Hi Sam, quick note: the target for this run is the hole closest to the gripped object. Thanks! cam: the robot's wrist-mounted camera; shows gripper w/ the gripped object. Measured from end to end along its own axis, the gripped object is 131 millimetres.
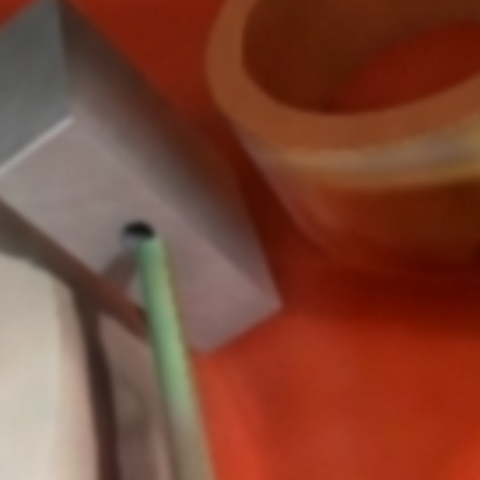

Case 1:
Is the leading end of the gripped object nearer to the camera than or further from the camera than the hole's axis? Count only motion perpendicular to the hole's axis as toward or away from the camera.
nearer
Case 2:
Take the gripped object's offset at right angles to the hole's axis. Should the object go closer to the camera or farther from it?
Farther
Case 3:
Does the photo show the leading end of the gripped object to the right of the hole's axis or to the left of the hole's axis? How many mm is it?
2.7 mm right
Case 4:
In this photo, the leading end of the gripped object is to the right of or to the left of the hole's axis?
right
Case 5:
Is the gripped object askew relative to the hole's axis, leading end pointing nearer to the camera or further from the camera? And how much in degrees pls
13 deg nearer
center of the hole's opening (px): [136, 235]
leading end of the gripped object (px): [152, 247]
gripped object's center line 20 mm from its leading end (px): [168, 338]
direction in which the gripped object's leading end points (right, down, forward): [-0.18, -0.72, 0.67]
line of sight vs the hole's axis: 44 deg
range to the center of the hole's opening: 18.5 cm
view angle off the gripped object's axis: 58 deg
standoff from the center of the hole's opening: 6.6 mm
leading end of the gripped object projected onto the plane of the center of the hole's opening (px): [147, 225]
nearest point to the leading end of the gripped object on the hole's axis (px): [140, 257]
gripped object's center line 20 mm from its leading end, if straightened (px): [167, 324]
